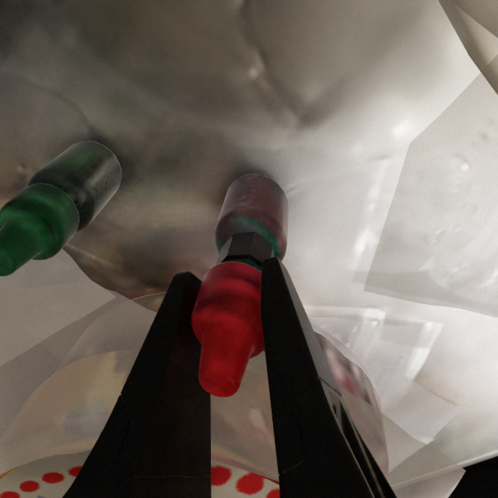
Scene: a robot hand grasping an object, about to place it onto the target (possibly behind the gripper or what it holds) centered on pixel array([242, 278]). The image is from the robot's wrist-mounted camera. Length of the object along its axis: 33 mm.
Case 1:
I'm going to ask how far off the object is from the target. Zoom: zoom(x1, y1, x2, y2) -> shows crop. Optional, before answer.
zoom(140, 210, 330, 400)
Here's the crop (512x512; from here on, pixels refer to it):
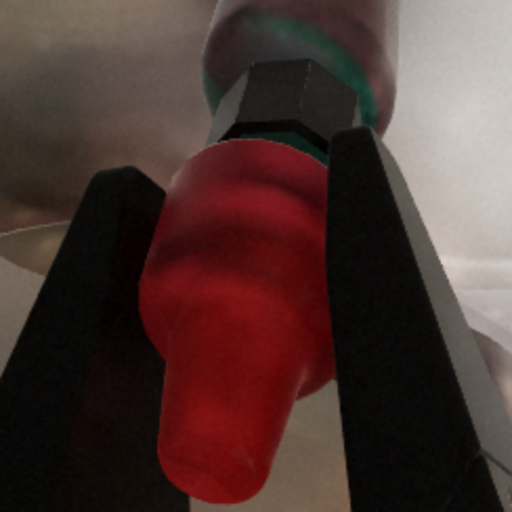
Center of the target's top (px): (276, 185)
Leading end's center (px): (267, 219)
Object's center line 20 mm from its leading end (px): (228, 356)
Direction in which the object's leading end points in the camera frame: [0.16, -0.54, 0.82]
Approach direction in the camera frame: [0.12, -0.50, 0.85]
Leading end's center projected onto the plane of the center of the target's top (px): (272, 197)
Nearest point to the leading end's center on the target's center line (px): (271, 207)
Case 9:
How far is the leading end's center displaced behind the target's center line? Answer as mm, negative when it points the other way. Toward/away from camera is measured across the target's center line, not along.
1.6
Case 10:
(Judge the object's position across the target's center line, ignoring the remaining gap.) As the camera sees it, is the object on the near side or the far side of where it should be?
the far side
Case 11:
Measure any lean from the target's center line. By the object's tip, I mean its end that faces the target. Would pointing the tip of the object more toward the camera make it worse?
Yes
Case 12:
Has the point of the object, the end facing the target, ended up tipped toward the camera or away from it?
Toward the camera
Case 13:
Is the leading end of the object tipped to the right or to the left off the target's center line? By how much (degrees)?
Right, 1°
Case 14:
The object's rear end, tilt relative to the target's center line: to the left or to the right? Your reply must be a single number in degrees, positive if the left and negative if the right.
1
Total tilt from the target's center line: 3°
